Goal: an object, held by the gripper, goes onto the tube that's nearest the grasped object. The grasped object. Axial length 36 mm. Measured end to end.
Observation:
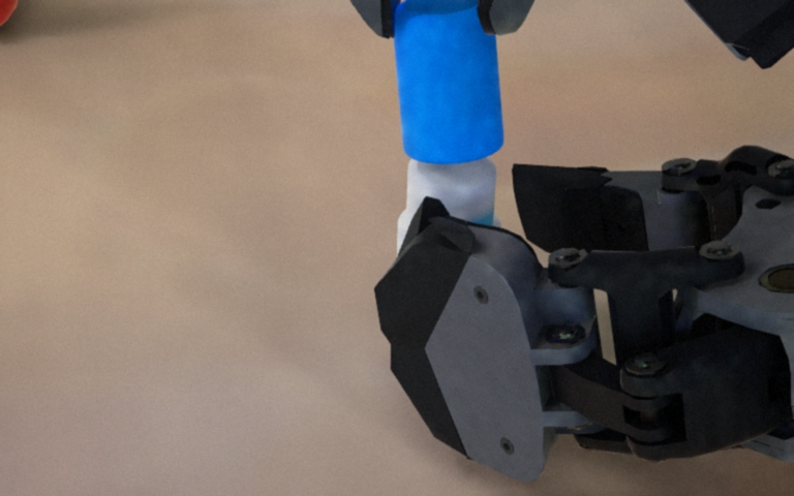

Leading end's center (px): (453, 144)
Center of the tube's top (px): (452, 165)
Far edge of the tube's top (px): (453, 142)
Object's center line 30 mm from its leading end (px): (443, 27)
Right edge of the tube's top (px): (497, 167)
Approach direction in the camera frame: [-0.02, 0.83, 0.56]
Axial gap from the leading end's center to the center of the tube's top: 6.0 mm
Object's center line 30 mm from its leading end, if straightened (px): (459, 34)
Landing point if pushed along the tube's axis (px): (452, 165)
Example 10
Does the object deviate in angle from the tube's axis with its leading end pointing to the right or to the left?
Right
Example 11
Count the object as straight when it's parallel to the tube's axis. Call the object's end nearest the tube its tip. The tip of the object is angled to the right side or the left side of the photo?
It is angled to the right side.
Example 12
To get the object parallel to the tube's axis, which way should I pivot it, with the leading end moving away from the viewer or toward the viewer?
Away
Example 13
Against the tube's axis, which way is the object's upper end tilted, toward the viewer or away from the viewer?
Away
